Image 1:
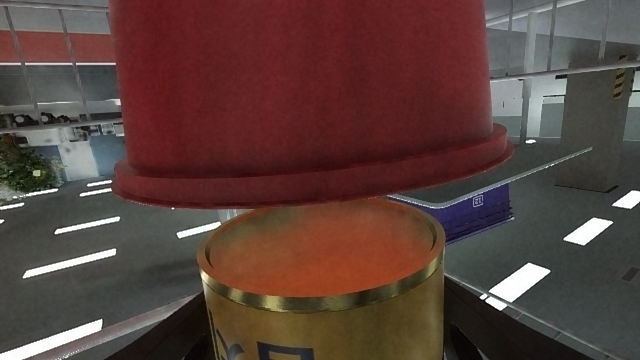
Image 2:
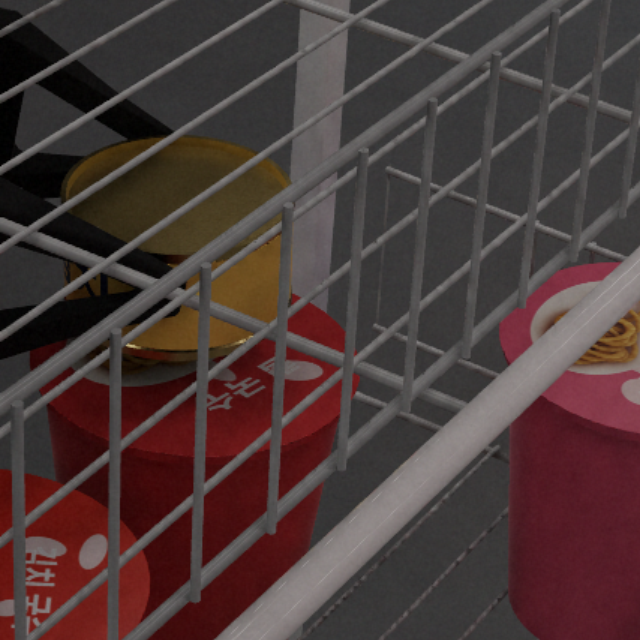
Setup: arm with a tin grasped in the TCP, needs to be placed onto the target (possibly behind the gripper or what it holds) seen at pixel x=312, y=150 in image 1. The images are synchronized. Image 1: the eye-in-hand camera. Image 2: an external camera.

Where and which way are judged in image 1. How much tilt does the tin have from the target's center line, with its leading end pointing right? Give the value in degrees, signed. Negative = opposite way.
1

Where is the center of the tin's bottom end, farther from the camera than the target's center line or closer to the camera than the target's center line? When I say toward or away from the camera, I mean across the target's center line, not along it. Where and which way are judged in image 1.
Closer

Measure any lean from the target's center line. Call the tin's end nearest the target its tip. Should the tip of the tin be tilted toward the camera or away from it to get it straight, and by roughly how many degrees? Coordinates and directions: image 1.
Toward the camera, 2°

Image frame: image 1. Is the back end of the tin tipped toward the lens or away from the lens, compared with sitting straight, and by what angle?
Toward the lens, 2°
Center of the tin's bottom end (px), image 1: (320, 227)
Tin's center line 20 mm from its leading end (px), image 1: (324, 283)
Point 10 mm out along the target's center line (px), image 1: (315, 180)
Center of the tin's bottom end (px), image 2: (178, 296)
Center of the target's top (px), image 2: (196, 358)
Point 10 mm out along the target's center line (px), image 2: (197, 333)
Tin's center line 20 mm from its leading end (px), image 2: (178, 245)
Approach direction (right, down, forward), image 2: [-0.12, 0.82, 0.56]
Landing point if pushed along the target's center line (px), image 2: (176, 356)
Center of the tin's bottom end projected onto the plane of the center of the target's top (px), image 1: (313, 153)
